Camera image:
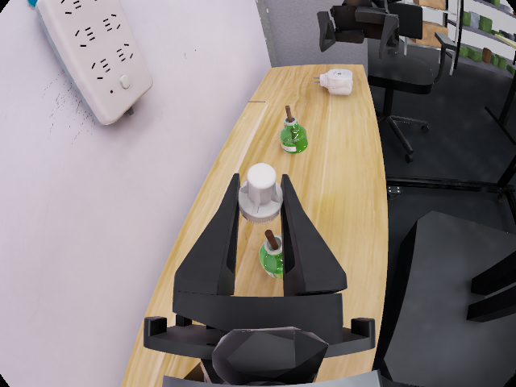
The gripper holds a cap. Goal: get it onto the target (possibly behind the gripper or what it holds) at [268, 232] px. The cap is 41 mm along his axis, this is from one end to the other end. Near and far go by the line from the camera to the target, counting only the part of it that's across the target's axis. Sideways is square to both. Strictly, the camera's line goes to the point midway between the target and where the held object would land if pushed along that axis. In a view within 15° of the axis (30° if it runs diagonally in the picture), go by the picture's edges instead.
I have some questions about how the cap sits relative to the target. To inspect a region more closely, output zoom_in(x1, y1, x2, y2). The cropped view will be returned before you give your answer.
zoom_in(190, 150, 310, 270)
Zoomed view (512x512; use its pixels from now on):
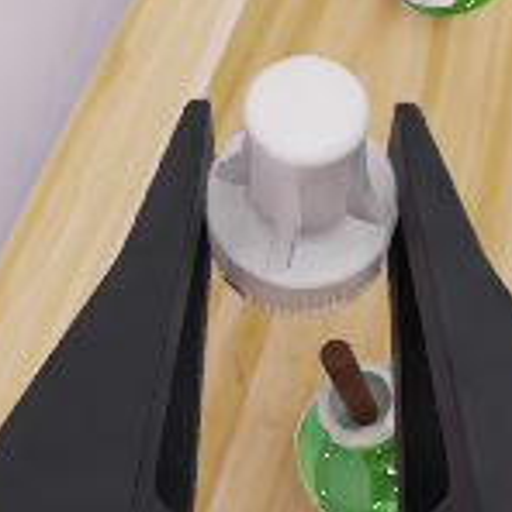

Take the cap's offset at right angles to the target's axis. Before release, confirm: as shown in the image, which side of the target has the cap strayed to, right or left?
Right

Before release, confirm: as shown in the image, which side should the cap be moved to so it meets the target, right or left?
Left

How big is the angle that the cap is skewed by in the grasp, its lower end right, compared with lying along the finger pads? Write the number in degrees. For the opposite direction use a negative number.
-0.1

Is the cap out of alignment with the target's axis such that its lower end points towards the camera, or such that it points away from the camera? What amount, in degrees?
18.4° away

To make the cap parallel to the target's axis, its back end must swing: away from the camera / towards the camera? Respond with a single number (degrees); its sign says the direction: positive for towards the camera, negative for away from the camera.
-18.4

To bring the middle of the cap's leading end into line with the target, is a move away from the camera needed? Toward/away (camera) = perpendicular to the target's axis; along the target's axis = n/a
Yes

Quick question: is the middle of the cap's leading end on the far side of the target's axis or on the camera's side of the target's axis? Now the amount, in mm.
7 mm to the camera's side

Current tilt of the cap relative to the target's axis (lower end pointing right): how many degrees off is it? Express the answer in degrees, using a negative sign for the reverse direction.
-9.1
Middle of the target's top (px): [335, 353]
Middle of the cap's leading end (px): [300, 227]
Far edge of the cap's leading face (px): [268, 150]
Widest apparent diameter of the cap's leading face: 185 px
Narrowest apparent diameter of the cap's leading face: 171 px
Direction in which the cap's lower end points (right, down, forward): [-0.01, 0.40, 0.92]
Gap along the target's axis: 54 mm
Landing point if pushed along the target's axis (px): [364, 371]
